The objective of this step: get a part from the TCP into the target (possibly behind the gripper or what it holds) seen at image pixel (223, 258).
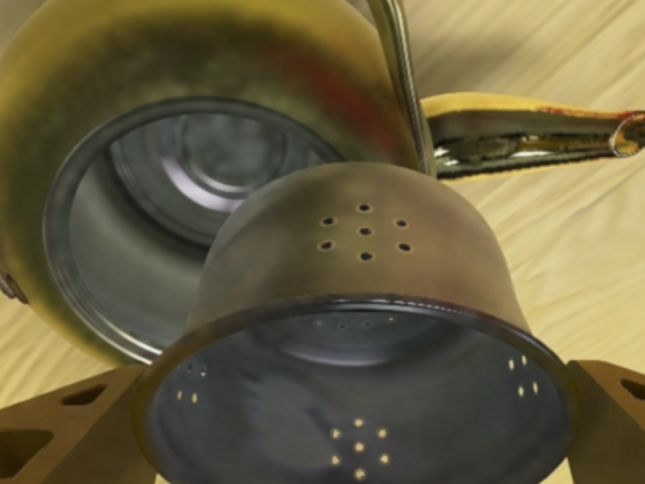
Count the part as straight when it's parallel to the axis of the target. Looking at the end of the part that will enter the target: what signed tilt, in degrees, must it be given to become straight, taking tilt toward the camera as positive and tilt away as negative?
-10°
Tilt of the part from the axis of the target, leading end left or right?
right
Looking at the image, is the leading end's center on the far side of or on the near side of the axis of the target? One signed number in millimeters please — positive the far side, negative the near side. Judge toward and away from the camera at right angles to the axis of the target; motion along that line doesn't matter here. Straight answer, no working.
-1
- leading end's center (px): [355, 276]
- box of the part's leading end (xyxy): [222, 162, 486, 355]
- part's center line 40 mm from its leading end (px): [358, 435]
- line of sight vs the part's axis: 44°
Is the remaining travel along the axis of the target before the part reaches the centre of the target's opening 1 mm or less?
no
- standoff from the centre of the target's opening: 16 mm
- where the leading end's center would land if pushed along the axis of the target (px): [345, 242]
